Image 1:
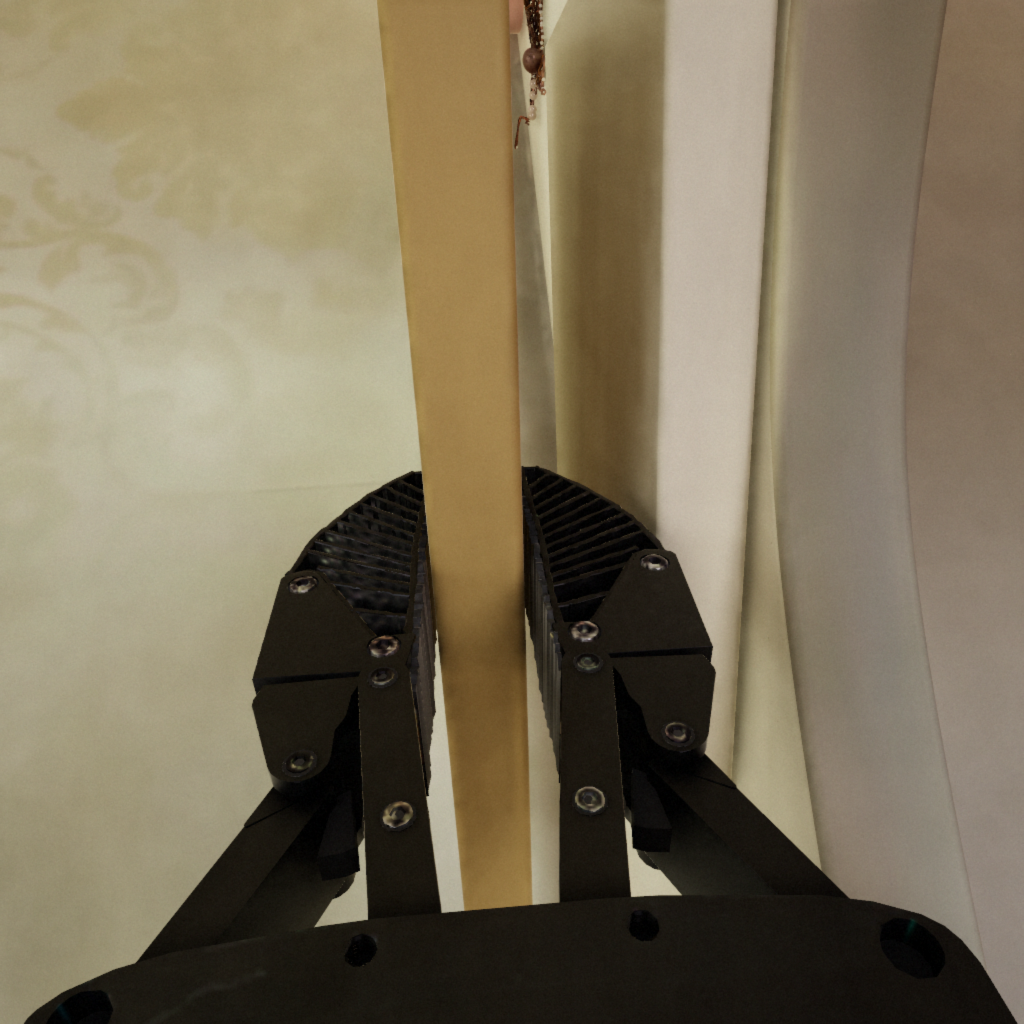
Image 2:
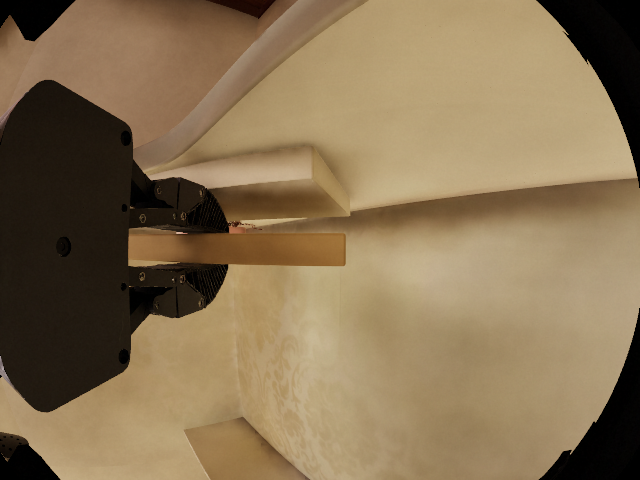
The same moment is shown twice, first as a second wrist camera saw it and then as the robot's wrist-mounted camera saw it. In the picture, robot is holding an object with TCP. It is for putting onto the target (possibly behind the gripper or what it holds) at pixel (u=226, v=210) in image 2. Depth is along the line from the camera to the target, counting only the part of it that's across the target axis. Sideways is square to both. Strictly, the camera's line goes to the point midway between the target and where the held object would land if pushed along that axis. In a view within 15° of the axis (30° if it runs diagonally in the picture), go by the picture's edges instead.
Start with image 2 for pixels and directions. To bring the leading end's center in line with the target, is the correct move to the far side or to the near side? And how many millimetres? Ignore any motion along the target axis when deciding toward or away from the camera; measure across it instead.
far side, 16.1 mm

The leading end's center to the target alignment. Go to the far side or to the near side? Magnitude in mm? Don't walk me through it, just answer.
far side, 16.1 mm

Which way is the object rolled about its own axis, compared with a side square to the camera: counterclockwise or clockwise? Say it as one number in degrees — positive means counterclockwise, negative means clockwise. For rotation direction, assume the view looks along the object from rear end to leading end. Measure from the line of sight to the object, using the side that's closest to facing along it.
25

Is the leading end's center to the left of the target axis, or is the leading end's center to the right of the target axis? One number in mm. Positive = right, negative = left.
2.0

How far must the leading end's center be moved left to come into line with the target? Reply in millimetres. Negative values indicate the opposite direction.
2.0

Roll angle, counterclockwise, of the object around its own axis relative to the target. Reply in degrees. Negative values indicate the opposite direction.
-9

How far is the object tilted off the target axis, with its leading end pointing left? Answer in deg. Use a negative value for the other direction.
0

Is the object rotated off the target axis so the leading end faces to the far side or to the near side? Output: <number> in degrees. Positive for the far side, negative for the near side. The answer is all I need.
-1

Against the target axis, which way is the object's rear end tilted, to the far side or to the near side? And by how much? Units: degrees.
far side, 1°
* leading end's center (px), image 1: (501, 439)
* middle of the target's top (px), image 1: (588, 388)
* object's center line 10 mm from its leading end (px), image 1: (466, 441)
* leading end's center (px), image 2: (227, 238)
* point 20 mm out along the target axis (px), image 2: (225, 231)
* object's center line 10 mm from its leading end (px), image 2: (227, 249)
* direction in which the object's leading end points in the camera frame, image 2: [0.00, -1.00, 0.03]
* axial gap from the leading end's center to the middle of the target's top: 27.5 mm
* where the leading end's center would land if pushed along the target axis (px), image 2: (228, 207)
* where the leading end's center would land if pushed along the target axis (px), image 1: (596, 432)

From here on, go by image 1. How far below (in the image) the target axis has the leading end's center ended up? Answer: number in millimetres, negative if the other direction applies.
13.0

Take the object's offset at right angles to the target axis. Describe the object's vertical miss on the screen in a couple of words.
Too far down
